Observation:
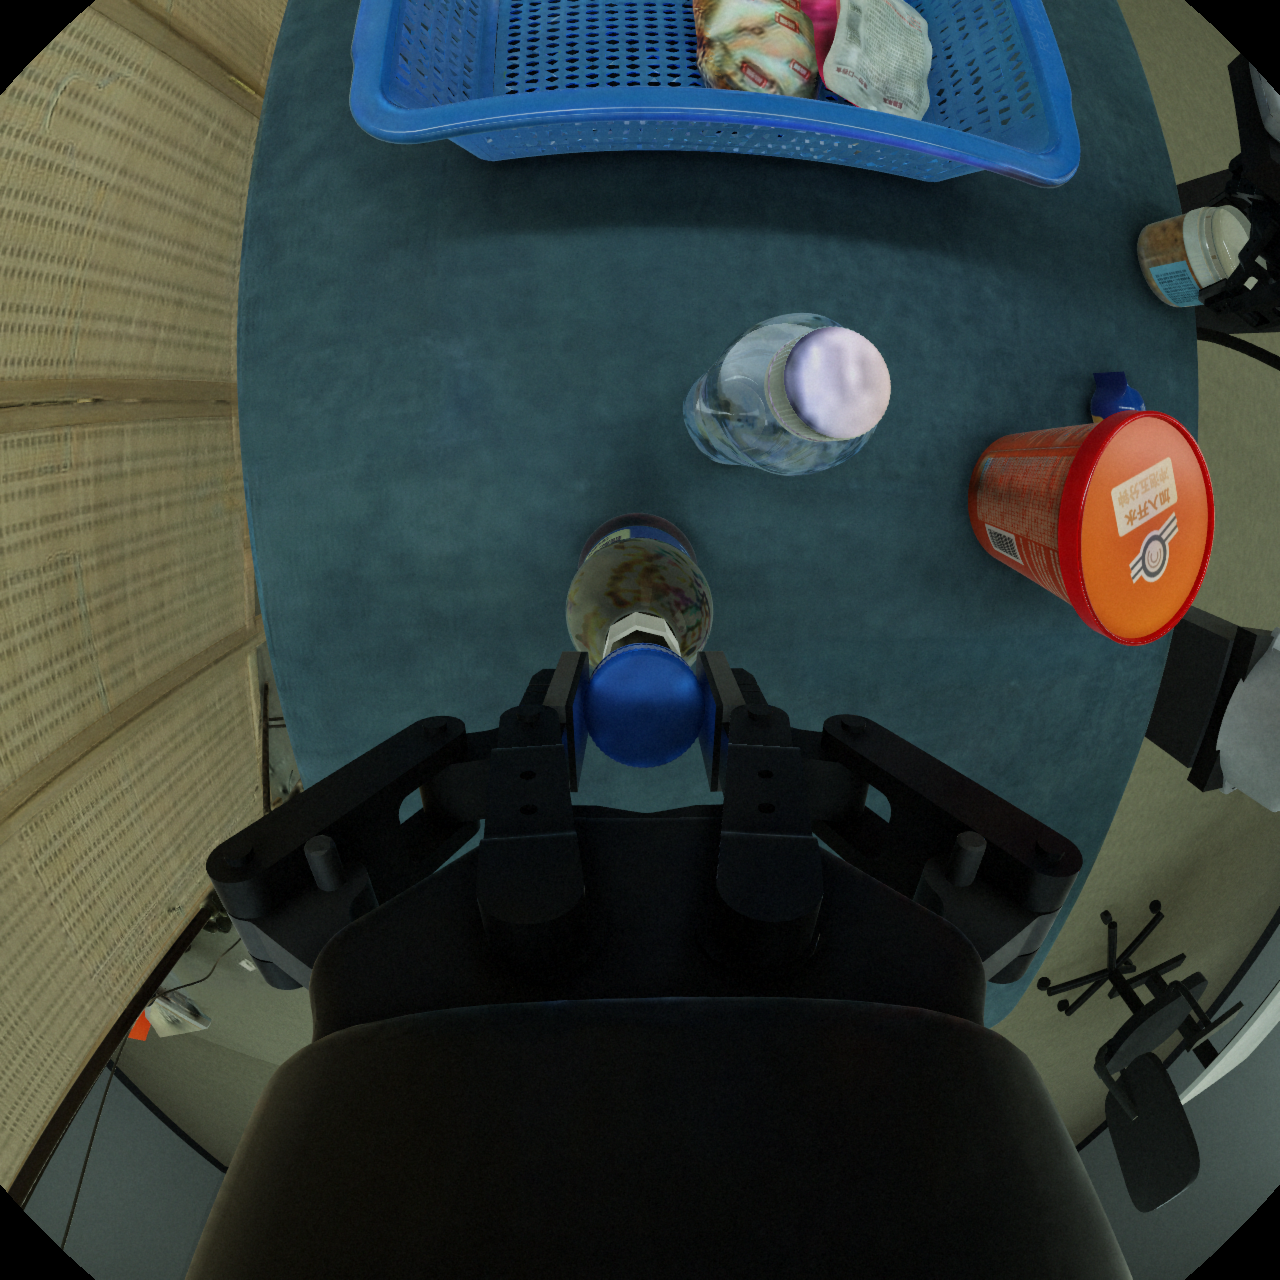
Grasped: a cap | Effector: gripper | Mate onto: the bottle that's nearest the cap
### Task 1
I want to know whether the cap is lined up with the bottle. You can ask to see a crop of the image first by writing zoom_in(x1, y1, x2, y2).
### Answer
zoom_in(510, 590, 740, 820)
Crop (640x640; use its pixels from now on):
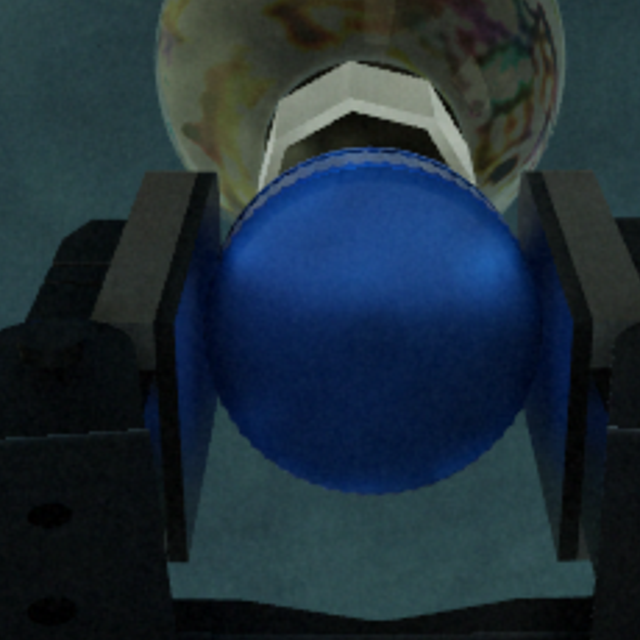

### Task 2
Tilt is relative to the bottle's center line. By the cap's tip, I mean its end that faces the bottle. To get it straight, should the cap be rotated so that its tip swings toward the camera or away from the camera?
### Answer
Toward the camera

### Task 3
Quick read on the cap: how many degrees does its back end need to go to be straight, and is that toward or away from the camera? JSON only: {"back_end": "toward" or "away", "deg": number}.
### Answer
{"back_end": "away", "deg": 16.5}

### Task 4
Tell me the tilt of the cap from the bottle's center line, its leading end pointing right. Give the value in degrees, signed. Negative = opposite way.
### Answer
-0.9
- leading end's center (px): (369, 304)
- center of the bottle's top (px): (364, 204)
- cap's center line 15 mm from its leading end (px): (373, 328)
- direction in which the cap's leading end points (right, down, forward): [-0.02, -0.04, 1.00]
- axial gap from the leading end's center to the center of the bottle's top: 27 mm
